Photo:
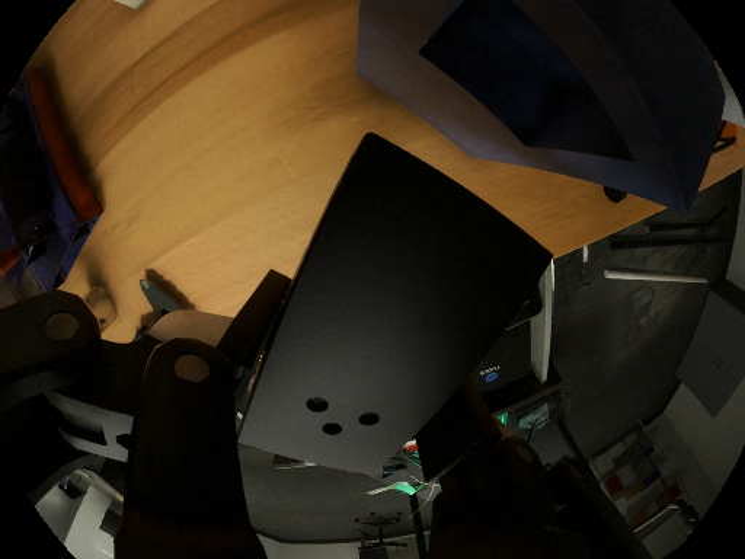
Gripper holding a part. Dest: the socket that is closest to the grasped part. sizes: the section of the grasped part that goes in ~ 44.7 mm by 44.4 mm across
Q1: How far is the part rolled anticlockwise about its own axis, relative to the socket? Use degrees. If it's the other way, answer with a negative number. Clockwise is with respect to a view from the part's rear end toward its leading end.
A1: 0
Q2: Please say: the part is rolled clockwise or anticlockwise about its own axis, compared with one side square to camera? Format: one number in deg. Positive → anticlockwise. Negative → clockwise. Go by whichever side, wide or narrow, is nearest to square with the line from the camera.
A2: -19
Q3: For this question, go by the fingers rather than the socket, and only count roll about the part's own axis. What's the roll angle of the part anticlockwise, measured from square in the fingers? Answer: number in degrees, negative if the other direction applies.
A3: -1
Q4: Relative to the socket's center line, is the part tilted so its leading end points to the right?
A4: no
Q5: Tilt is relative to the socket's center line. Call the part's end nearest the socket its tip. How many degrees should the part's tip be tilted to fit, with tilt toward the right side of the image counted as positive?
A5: 7°
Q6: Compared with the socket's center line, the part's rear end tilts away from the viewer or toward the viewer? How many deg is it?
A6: 1 degree toward
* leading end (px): [442, 185]
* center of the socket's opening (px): [515, 87]
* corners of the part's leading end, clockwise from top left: [367, 129], [556, 256], [473, 212], [357, 145]
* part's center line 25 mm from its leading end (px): [392, 271]
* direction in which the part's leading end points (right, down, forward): [0.47, -0.82, -0.32]
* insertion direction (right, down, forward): [0.56, -0.76, -0.33]
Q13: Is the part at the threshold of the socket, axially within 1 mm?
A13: no
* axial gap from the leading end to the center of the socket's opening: 34.1 mm
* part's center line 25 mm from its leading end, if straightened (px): [383, 265]
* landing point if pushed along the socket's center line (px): [516, 86]
